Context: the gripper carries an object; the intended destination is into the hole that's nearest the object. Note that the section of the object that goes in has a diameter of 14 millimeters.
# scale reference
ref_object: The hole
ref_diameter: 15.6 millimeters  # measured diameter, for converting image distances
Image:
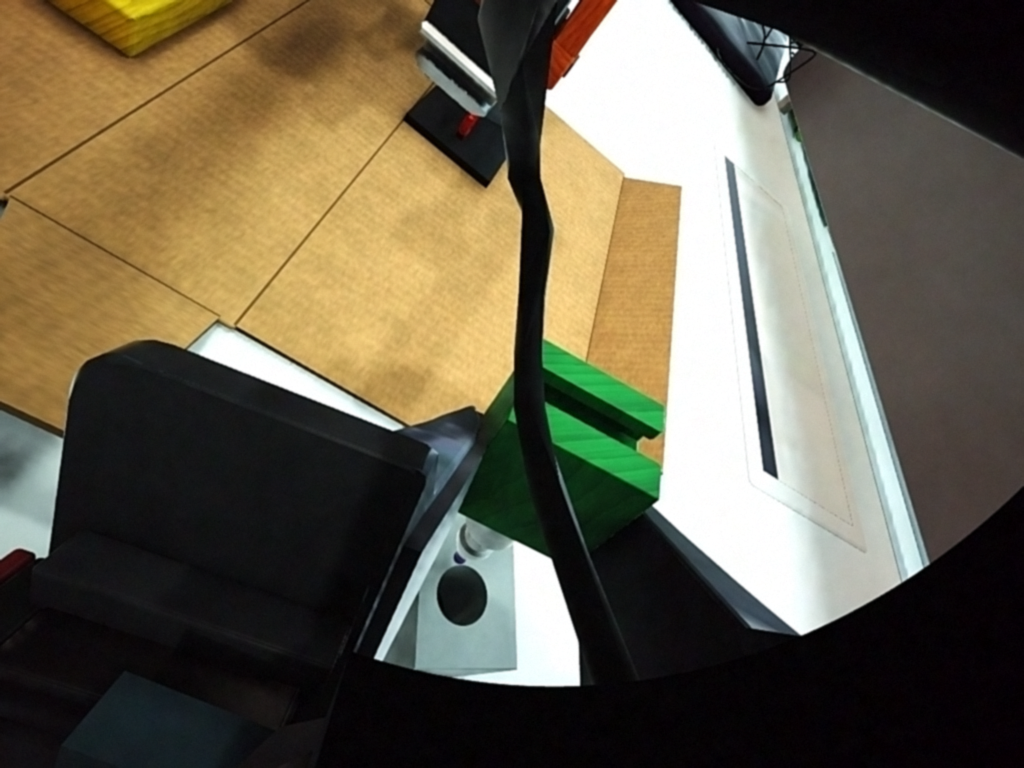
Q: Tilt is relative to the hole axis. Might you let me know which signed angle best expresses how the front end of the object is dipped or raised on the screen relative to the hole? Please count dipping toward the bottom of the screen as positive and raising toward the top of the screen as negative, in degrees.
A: +12°
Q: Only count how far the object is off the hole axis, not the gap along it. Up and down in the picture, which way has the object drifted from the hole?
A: Up
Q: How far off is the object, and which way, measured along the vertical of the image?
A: 8.9 mm toward the top
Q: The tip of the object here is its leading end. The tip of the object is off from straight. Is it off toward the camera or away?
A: away
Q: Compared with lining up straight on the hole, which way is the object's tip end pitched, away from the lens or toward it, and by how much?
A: Away from the lens, 4°
